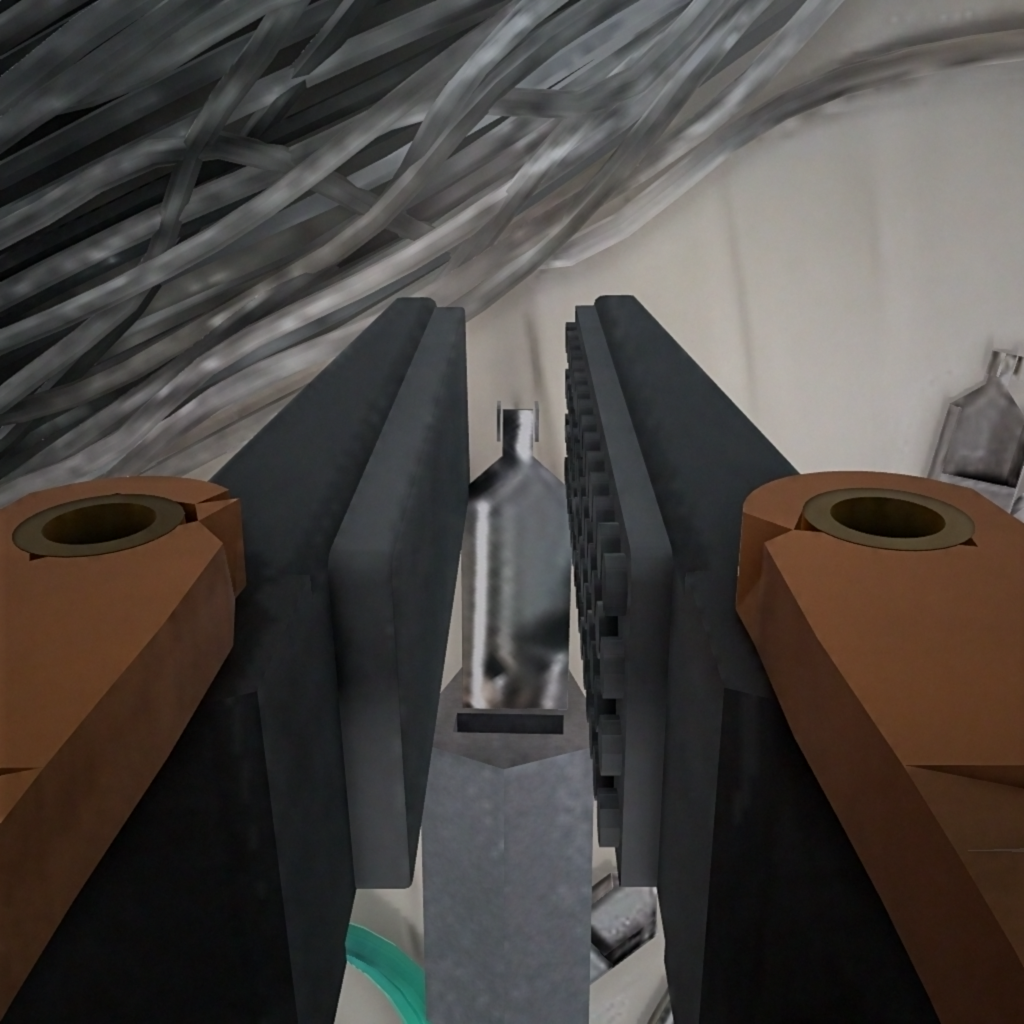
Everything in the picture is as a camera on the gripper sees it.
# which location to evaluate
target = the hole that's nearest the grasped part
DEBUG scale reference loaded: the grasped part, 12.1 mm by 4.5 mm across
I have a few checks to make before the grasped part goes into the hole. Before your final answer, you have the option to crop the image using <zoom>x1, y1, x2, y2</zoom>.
<zoom>170, 350, 700, 880</zoom>
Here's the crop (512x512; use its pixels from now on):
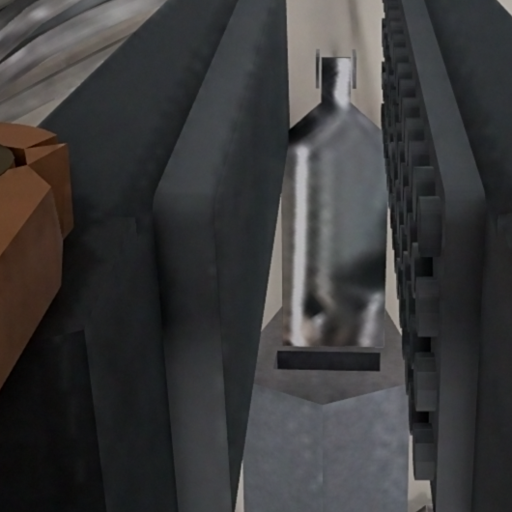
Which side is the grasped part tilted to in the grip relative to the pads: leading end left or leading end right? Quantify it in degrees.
Left, 1 degree
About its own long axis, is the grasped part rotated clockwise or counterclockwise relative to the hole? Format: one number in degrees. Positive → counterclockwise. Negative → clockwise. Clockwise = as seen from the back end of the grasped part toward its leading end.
3
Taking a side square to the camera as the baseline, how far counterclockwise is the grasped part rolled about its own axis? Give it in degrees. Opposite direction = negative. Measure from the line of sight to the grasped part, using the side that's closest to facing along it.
1
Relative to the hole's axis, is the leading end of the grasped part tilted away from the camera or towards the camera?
Away
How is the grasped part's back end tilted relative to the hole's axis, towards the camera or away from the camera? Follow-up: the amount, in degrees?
Towards, 4 degrees
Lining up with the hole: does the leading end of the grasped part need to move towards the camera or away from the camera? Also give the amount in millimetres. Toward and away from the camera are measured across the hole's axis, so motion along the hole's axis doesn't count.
Towards, 0.5 mm
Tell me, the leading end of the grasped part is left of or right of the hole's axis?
Right
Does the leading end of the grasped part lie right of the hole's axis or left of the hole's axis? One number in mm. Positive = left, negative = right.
-0.7
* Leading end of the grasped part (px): (333, 337)
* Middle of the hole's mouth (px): (327, 360)
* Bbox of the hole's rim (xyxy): [272, 350, 380, 371]
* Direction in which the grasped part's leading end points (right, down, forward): [-0.01, 0.95, 0.31]
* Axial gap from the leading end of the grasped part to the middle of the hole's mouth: 2.8 mm
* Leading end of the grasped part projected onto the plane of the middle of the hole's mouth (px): (333, 359)
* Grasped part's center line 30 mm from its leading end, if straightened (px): (333, 93)
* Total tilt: 4 degrees
